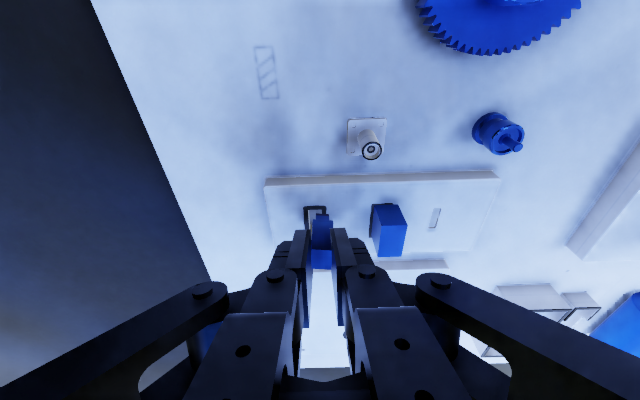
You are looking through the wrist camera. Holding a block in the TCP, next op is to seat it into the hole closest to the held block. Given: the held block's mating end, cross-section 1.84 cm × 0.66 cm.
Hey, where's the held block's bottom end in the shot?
(321, 229)

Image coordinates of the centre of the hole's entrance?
(315, 223)

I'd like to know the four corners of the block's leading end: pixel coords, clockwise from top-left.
(315, 213), (329, 214), (326, 245), (313, 244)

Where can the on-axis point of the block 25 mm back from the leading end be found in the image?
(321, 258)

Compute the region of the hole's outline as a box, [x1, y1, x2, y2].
[307, 209, 322, 237]

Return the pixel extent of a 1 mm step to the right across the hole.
1.8

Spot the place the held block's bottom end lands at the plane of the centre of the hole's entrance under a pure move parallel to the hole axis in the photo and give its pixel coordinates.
(321, 221)

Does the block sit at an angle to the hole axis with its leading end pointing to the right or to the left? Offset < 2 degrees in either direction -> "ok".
ok

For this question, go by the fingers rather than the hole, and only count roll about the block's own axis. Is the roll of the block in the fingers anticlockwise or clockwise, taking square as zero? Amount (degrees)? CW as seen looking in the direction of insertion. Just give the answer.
Clockwise, 6 degrees

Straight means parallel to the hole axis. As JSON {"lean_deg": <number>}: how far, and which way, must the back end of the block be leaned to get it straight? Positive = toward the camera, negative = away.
{"lean_deg": -13}

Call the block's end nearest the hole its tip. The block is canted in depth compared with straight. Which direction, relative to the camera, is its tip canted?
Away from the camera

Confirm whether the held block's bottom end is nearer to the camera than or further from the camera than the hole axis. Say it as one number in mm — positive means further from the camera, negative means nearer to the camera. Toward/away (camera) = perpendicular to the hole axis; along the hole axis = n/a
-2.0

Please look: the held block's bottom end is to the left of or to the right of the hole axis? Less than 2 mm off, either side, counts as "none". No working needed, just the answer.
Right

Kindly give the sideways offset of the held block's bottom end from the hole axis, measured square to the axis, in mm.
3.5 mm
